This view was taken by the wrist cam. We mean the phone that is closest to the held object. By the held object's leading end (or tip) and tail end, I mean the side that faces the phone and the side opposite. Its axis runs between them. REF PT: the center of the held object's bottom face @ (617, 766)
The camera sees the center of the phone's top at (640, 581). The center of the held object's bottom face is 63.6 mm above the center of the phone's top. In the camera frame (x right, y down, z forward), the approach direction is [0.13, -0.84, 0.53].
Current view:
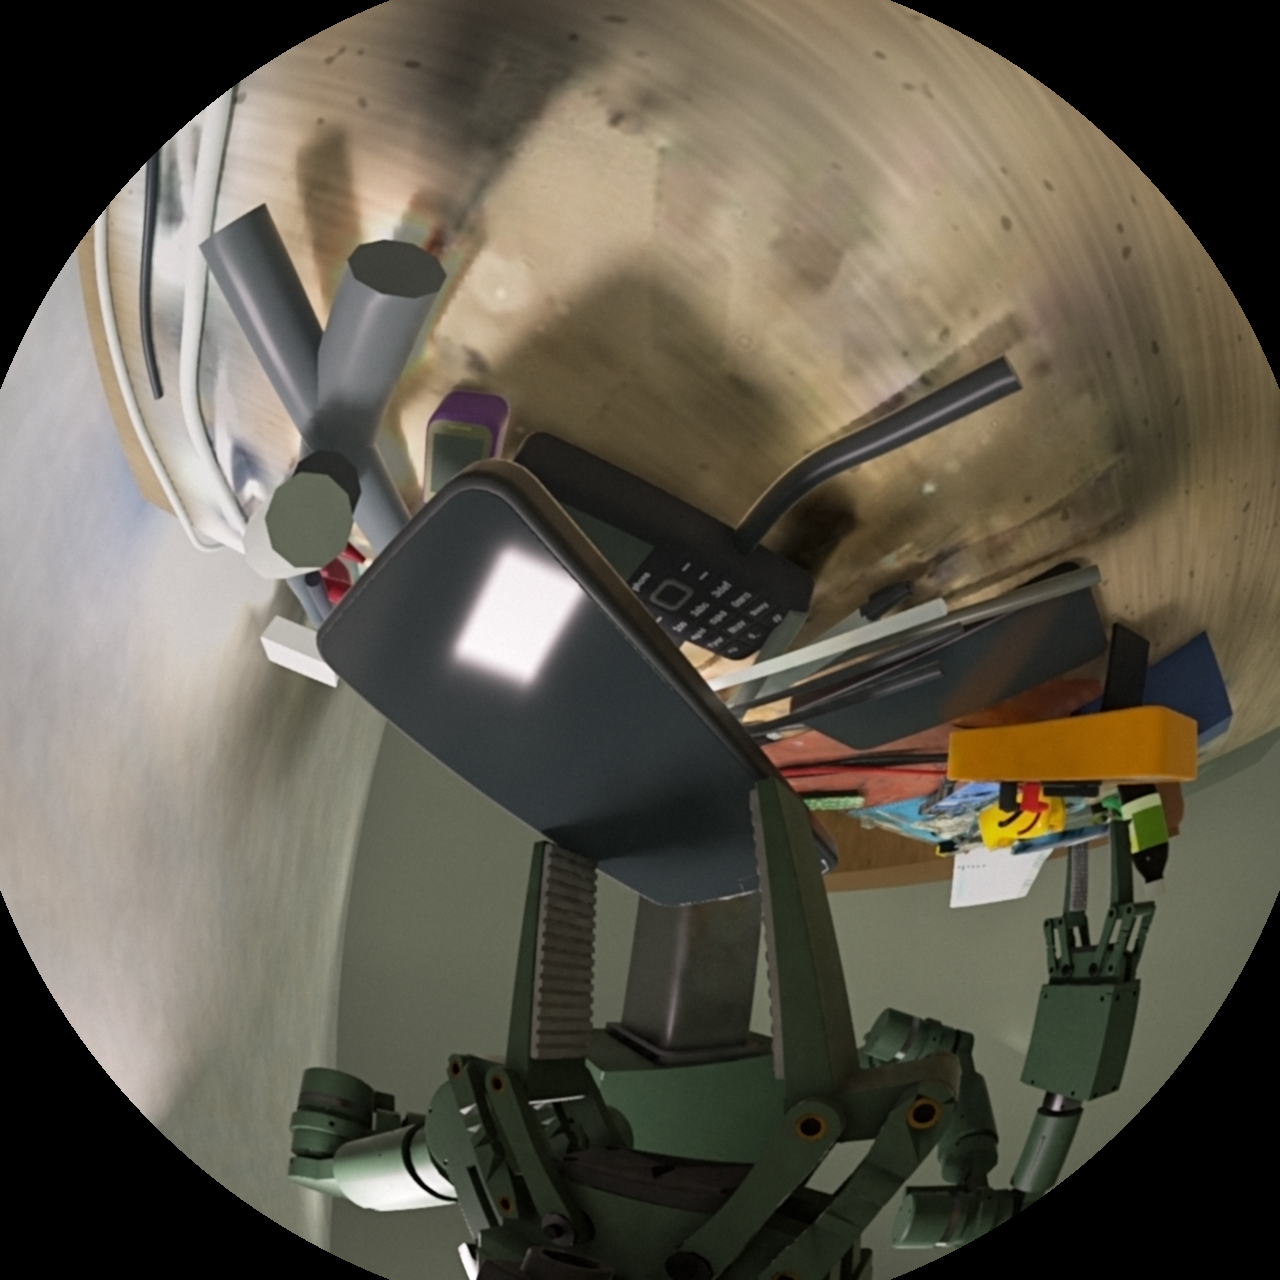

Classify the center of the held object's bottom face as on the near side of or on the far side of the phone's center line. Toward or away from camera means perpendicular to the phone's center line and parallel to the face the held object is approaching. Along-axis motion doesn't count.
far side
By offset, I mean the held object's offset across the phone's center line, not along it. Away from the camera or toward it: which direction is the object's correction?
Toward the camera.
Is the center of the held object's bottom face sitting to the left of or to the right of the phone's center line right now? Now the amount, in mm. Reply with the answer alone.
right, 2.2 mm
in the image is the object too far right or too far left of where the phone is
too far right
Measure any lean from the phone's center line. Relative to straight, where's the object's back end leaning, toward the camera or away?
It's leaning toward the camera.
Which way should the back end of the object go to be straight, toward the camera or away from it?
Away from the camera, by 19°.
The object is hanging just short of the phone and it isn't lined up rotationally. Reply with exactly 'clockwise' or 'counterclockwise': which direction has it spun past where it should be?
clockwise
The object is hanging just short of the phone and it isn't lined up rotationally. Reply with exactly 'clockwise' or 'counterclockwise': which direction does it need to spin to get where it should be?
counterclockwise
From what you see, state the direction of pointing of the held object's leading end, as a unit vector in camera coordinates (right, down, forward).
[0.11, -0.62, 0.78]
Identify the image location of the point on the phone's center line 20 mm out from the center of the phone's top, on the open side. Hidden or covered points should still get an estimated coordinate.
(632, 629)
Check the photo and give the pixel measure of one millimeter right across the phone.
2.9
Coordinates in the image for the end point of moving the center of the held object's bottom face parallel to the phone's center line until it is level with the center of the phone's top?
(646, 588)
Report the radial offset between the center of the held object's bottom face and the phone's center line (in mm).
3.9 mm
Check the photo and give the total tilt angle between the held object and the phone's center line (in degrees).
19°
